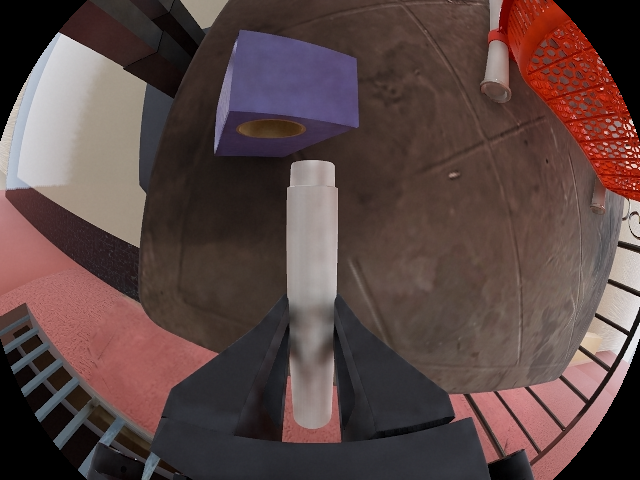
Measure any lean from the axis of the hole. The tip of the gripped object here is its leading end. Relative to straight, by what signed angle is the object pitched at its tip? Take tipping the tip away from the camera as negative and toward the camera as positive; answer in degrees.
-3°

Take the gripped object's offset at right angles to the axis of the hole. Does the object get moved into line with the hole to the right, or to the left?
left

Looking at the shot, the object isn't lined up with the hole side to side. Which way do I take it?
Left

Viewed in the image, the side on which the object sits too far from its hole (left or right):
Right
